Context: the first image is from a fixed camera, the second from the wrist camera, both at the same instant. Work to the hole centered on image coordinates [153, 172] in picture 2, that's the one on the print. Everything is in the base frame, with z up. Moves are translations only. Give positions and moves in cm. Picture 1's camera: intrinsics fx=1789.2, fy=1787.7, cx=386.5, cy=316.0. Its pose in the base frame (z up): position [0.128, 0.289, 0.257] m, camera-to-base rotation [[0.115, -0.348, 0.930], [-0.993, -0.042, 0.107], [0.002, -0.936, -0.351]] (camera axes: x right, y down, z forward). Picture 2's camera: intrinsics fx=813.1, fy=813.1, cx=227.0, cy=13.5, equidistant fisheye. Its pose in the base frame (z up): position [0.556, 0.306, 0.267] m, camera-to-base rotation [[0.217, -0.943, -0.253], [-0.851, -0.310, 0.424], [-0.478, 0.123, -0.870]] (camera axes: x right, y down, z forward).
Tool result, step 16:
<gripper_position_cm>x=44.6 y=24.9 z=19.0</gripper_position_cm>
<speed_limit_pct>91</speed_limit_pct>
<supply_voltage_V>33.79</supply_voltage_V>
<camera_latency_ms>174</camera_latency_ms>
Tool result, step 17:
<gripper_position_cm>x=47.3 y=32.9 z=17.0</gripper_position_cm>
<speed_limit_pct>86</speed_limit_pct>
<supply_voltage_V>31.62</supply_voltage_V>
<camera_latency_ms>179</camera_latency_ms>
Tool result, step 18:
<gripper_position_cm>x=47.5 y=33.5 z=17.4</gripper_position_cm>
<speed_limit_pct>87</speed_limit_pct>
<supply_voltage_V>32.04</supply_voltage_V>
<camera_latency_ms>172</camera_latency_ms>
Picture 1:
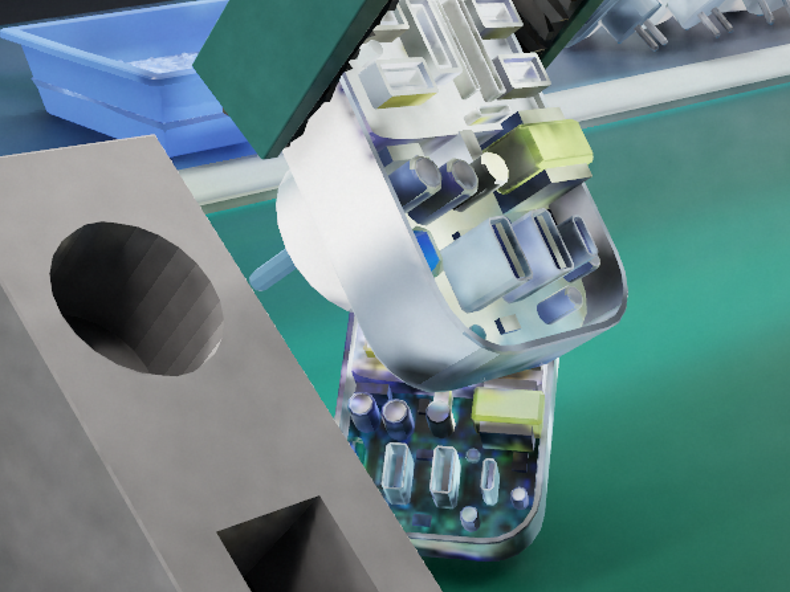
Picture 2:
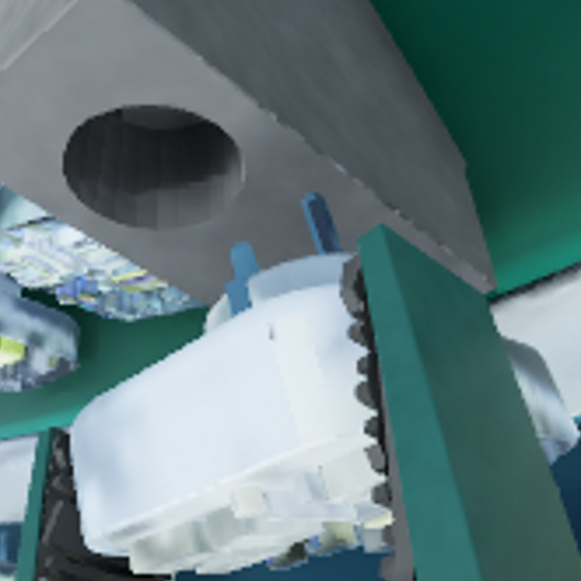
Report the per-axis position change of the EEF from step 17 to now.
x=0.2 y=0.6 z=0.4

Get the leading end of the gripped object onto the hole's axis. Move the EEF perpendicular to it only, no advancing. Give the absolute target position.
x=46.5 y=35.6 z=18.4
